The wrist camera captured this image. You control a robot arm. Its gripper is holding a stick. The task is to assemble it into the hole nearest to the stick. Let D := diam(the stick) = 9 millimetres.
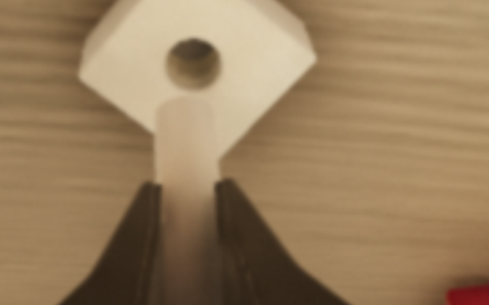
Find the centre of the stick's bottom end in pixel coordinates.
[184, 114]
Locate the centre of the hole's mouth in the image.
[193, 66]
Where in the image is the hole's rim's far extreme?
[194, 92]
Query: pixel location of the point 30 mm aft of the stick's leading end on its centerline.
[193, 296]
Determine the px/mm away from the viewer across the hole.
5.4
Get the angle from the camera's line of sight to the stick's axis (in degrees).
50°
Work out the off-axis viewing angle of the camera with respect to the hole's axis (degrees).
24°
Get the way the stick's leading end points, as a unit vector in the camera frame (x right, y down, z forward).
[-0.03, -0.68, 0.74]
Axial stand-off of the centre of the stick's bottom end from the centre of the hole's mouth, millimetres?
17 mm
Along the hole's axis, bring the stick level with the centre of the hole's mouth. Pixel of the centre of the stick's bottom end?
[182, 68]
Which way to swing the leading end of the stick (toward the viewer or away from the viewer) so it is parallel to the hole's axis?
Away
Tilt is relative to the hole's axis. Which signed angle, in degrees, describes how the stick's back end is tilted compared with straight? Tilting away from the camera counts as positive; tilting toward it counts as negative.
+23°
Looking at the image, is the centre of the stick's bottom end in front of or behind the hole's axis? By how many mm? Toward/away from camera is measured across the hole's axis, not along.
0 mm
